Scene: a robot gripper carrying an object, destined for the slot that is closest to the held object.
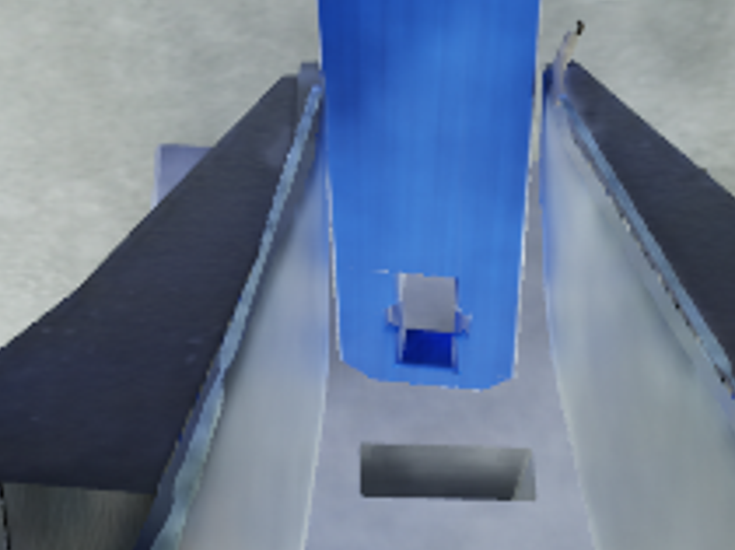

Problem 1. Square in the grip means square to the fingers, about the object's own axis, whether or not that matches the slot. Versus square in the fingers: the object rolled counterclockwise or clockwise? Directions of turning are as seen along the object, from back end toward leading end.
clockwise
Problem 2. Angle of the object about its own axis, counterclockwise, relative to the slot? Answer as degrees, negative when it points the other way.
-9
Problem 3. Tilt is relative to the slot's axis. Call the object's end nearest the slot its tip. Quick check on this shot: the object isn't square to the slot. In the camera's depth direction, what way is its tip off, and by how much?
Away from the camera, 3°
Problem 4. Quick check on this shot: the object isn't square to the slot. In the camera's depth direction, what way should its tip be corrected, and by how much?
Toward the camera, 3°
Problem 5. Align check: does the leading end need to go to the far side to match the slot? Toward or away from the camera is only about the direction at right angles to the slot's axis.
yes
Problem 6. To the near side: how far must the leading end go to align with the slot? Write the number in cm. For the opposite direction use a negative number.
-0.11
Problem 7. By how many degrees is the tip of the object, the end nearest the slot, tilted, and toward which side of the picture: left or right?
6° to the right
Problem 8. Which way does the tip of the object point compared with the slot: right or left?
Right
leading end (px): (428, 367)
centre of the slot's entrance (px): (447, 471)
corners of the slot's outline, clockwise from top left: (358, 442), (532, 447), (537, 501), (359, 497)
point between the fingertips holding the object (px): (429, 130)
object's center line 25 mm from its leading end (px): (429, 214)
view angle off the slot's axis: 29 degrees
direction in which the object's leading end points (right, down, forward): [0.02, 0.72, 0.69]
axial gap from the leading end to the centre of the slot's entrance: 1.94 cm
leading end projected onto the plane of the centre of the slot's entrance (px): (404, 470)
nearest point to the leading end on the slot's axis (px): (474, 369)
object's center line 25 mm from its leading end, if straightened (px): (465, 207)
